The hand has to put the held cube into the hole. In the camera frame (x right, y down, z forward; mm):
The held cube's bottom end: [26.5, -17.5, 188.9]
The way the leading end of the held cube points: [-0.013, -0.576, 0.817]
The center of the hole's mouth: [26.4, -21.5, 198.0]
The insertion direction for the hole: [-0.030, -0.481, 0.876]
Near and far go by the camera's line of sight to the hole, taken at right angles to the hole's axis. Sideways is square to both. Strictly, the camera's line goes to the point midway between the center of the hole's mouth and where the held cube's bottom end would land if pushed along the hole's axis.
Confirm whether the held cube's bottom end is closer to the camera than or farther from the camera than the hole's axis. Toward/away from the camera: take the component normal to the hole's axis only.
Closer
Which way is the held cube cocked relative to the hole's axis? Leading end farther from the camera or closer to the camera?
Closer
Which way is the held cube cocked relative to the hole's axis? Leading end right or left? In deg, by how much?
Right, 3°
